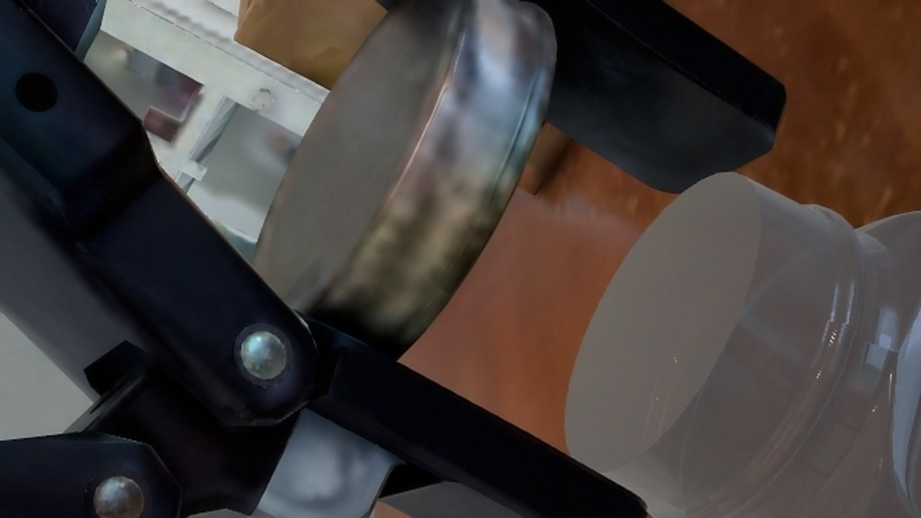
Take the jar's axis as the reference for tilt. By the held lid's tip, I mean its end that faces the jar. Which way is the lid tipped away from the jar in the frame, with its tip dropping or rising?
dropping
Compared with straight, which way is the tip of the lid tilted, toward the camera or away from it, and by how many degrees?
Away from the camera, 3°
